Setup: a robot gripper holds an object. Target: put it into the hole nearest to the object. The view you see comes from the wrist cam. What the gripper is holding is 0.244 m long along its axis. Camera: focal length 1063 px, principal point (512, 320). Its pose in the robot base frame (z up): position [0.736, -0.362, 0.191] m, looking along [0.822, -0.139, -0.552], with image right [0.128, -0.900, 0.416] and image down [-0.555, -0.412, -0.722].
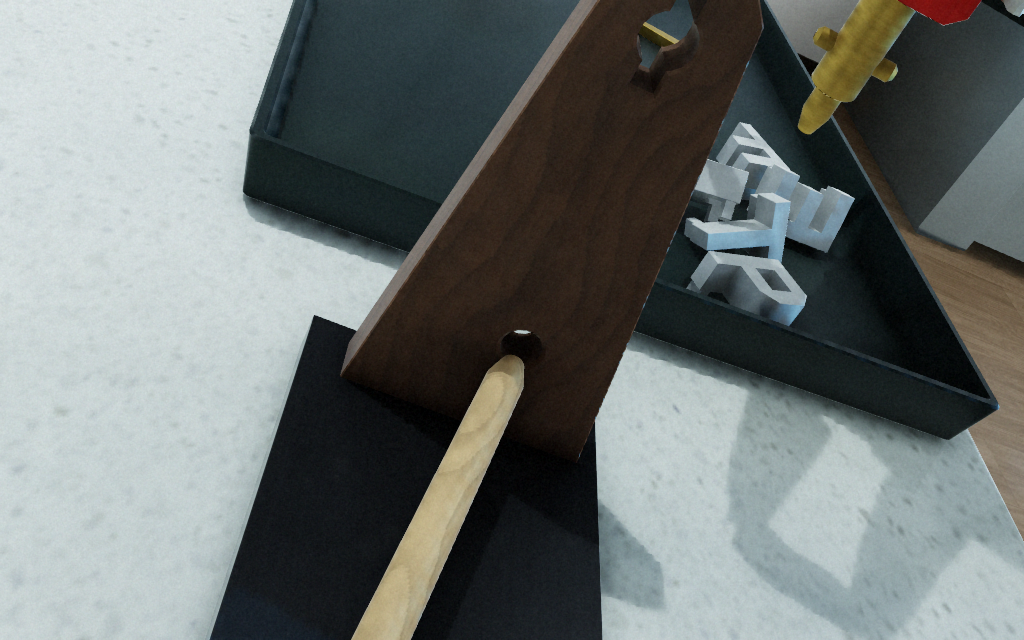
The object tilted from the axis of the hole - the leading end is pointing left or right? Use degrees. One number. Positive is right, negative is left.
13

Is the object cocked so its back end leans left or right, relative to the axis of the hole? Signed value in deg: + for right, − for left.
-13

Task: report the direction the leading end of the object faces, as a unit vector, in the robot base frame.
[0.99, -0.14, 0.04]

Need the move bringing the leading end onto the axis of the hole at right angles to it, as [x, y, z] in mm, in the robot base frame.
[0.0, -0.5, 3.0]

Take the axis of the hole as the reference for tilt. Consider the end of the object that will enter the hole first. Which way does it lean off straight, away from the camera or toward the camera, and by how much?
Away from the camera, 3°

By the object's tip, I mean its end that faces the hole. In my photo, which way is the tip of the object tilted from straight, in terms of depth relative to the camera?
Away from the camera

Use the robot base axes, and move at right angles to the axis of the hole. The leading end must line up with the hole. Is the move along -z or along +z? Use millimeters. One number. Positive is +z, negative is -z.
3.0

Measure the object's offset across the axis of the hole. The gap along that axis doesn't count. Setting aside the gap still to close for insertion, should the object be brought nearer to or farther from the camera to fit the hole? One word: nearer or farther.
nearer

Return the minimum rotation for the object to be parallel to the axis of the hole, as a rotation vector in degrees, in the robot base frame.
[0, 2, 13]

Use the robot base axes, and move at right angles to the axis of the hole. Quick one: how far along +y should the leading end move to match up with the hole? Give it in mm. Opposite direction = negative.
-0.5

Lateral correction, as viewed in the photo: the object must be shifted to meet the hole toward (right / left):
Right

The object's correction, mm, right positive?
1.6 mm
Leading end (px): (512, 364)
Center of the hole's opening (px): (521, 349)
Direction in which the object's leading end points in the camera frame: [0.27, -0.52, 0.81]
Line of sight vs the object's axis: 38°
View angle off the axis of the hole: 38°
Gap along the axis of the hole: 2.0 mm
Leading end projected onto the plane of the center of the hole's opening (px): (512, 358)
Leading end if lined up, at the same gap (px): (521, 355)
